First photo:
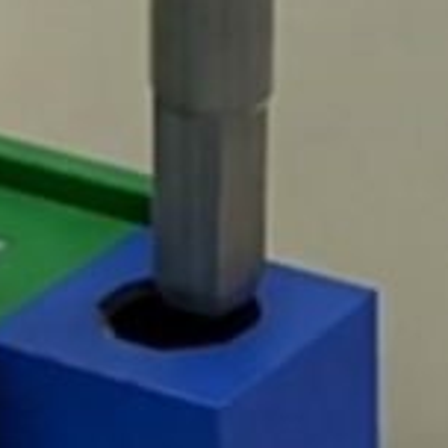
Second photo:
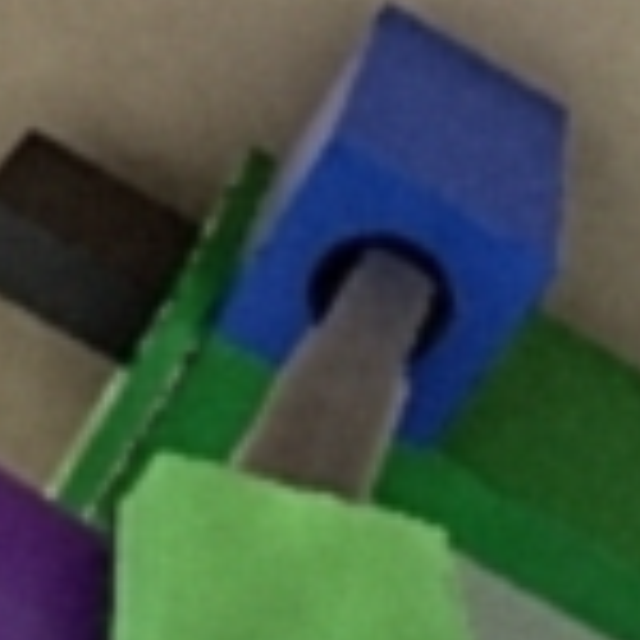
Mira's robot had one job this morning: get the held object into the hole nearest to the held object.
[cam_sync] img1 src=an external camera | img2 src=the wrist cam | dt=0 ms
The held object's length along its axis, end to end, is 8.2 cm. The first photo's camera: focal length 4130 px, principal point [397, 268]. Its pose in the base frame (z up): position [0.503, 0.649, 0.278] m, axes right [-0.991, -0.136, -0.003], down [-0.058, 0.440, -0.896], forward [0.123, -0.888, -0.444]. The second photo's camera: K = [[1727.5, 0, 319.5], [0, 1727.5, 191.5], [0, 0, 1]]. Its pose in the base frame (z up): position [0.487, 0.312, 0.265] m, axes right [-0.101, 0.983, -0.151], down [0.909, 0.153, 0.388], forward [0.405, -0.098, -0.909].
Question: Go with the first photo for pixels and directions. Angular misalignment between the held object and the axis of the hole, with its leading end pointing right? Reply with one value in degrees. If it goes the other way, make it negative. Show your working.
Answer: Leading end at [208, 303]
20 mm back along its center line: [210, 106]
If it were straight, that would be at [203, 111]
The difference has a component of 6.9 px right
At about 10.72 px/mm, that's 6.9 / 10.72 = 0.6 mm
Its rear end leans asin(0.6 / 20) = 2° that way, so its leading end points left
Answer: -2
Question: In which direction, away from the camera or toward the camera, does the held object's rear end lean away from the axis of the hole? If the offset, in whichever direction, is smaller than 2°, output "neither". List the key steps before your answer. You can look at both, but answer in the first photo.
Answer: If it were straight, the held object would be seen about 63° from end-on
It's seen about 67° from end-on
Its rear end leans 67 - 63 = 4° away from the camera, so its leading end points toward the camera
Answer: Away
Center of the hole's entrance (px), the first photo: [178, 311]
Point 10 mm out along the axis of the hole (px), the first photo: [175, 217]
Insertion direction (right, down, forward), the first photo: [0.00, 0.90, 0.44]
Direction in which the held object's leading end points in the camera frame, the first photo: [-0.03, 0.92, 0.38]
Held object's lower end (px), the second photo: [389, 282]
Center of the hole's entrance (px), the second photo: [380, 300]
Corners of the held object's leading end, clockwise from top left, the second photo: [378, 240], [434, 275], [400, 324], [345, 289]
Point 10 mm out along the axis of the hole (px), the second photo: [368, 343]
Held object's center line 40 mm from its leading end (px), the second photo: [304, 472]
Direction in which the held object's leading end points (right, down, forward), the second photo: [0.22, -0.36, 0.91]
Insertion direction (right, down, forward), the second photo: [0.15, -0.39, 0.91]
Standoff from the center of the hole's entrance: 1.5 mm
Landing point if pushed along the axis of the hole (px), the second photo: [391, 276]
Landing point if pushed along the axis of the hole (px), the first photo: [208, 317]
